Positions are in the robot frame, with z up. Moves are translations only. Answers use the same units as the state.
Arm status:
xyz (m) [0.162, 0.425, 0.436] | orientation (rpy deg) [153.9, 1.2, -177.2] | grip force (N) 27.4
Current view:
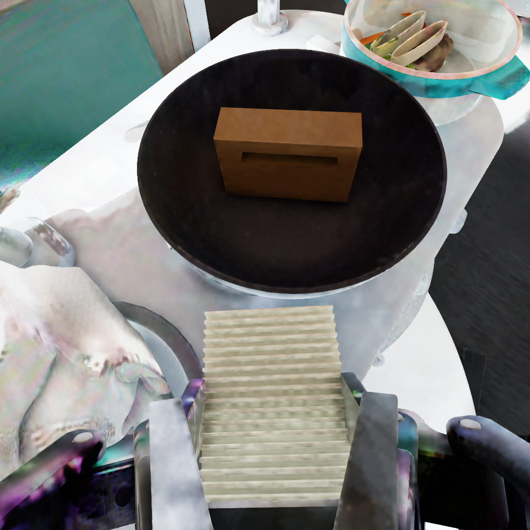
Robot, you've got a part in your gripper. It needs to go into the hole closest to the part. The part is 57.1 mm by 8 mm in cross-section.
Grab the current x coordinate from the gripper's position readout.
0.162 m
